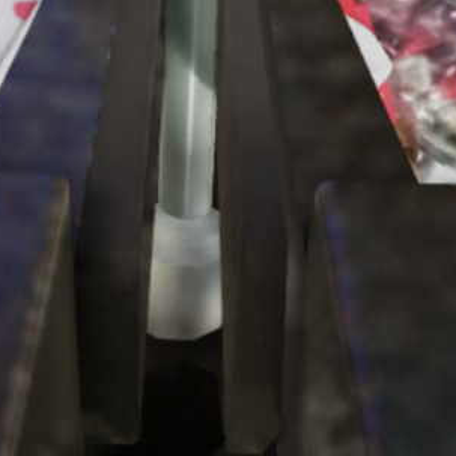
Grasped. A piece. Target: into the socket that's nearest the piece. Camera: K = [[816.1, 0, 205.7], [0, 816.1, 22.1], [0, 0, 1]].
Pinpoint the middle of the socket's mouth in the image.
[159, 415]

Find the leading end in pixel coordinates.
[175, 315]

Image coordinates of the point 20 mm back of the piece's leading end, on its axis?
[187, 139]

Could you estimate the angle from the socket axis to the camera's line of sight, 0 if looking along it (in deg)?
40

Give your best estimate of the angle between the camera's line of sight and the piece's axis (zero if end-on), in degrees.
51

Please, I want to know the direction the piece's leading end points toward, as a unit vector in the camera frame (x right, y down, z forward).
[-0.07, 0.94, 0.34]

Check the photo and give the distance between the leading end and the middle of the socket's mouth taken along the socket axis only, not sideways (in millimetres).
6.0

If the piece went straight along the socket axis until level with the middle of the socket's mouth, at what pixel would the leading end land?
[181, 358]

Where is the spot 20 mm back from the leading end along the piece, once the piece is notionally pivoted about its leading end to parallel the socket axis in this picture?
[153, 150]

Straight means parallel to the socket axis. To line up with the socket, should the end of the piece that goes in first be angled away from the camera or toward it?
away

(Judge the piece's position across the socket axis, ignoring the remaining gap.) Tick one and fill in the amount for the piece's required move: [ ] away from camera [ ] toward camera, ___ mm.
Toward camera, 6.4 mm

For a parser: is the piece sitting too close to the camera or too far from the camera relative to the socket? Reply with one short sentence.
It is too far from the camera.

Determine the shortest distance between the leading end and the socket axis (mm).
7.1
